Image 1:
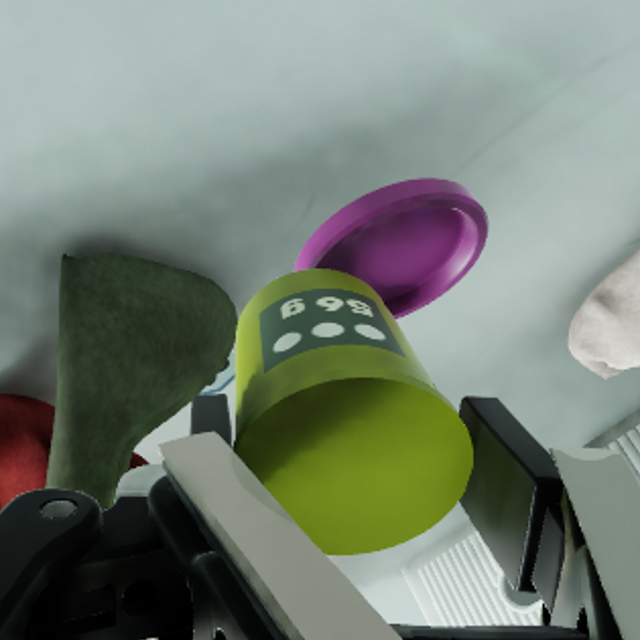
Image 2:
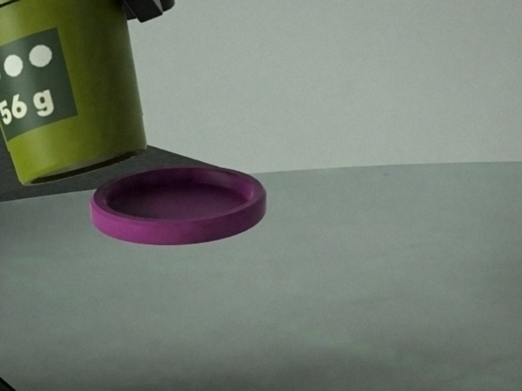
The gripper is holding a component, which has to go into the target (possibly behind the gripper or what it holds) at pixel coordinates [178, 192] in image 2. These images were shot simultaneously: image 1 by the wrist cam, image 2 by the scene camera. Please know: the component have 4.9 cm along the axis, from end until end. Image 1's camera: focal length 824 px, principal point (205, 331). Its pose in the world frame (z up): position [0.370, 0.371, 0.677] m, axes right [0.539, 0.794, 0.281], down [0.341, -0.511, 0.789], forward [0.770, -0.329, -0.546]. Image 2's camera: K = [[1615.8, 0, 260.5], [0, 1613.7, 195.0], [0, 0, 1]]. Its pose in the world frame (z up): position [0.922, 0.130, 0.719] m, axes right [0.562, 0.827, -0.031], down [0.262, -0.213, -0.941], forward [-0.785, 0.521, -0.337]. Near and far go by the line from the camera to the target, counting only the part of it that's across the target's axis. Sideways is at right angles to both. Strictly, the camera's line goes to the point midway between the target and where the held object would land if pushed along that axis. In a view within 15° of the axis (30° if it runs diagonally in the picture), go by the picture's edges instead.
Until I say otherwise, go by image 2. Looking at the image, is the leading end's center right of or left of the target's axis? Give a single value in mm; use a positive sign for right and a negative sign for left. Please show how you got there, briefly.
Leading end at (85, 167), target at (178, 192)
Gap along the axis ≈ 9.6 mm
Pushed straight in, it lands at (87, 199)
Its miss has a component of 91.4 px left
Scale that way ≈ 3.55 px/mm
Offset = 91.4 / 3.55 = 25.7 mm
Answer: -25.7
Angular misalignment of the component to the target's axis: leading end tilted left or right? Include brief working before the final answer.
Leading end at (85, 167)
30 mm back along its center line: (55, 65)
If it were straight, that would be at (77, 63)
The difference has a component of 24.0 px left
At about 3.64 px/mm, that's 24.0 / 3.64 = 6.6 mm
Its back end leans asin(6.6 / 30) = 13° that way, so its leading end points right
Answer: right
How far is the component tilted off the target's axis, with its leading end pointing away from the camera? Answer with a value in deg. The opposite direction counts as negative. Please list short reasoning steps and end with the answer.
If it were straight, the component would be seen about 72° from end-on
It's seen about 95° from end-on
Its back end leans 95 - 72 = 23° away from the camera, so its leading end points towards the camera
Answer: -23
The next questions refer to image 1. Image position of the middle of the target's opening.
(396, 269)
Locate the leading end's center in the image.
(312, 332)
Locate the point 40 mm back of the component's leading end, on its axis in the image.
(334, 441)
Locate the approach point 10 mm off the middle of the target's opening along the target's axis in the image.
(412, 299)
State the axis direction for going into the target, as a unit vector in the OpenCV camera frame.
[-0.28, -0.79, 0.55]
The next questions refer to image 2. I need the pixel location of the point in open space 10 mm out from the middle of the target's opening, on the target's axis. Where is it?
(176, 158)
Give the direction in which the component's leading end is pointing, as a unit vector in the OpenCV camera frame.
[0.28, 0.96, -0.05]
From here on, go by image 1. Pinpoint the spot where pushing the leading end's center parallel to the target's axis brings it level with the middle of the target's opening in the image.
(298, 301)
